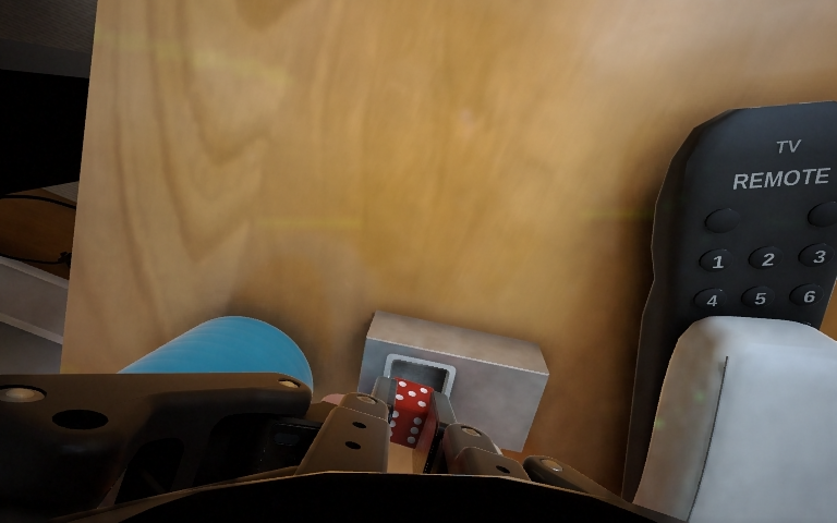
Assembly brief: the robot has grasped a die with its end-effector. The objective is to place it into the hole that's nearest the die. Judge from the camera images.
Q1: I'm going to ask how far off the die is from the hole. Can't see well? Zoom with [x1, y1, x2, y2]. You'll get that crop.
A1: [330, 350, 470, 490]
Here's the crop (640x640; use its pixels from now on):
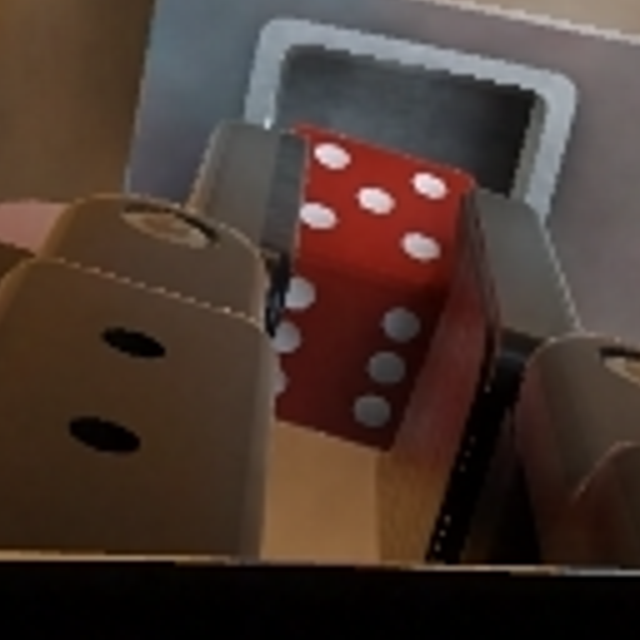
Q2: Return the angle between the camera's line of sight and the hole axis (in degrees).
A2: 37°
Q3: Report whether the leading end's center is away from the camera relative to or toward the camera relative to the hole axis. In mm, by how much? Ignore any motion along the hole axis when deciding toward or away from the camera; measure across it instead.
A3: Away, 2.2 mm
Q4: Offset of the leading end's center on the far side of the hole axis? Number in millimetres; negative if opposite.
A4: +2.2
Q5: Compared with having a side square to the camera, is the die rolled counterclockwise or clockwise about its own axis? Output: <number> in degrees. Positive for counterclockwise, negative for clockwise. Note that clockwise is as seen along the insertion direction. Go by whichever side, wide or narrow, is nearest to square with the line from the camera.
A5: -6
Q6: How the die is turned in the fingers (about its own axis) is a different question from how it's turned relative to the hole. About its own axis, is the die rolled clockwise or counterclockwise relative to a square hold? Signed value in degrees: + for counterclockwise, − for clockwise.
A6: +1
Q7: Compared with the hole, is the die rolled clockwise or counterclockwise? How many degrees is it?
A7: Clockwise, 5°
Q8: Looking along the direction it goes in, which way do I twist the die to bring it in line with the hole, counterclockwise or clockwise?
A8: Twist it 5° counterclockwise.
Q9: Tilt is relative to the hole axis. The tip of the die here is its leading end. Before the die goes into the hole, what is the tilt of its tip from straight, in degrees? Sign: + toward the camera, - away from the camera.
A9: -3°
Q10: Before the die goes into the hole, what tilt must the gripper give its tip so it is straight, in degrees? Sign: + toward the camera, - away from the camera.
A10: +3°
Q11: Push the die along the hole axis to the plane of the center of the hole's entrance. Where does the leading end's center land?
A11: (364, 195)
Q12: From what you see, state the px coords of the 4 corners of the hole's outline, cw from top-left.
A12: (283, 38), (553, 93), (497, 309), (240, 256)
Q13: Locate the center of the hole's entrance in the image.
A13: (393, 176)
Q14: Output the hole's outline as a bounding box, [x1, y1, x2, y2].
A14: [240, 38, 553, 309]
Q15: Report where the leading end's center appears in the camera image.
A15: (359, 223)
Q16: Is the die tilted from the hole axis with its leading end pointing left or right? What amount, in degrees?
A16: Right, 1°
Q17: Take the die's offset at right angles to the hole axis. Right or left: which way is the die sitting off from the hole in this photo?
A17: left
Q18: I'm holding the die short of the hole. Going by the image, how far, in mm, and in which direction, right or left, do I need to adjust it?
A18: 2.1 mm, right
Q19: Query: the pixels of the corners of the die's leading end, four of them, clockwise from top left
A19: (291, 114), (481, 171), (426, 330), (241, 274)
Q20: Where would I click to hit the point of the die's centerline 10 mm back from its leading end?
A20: (343, 304)
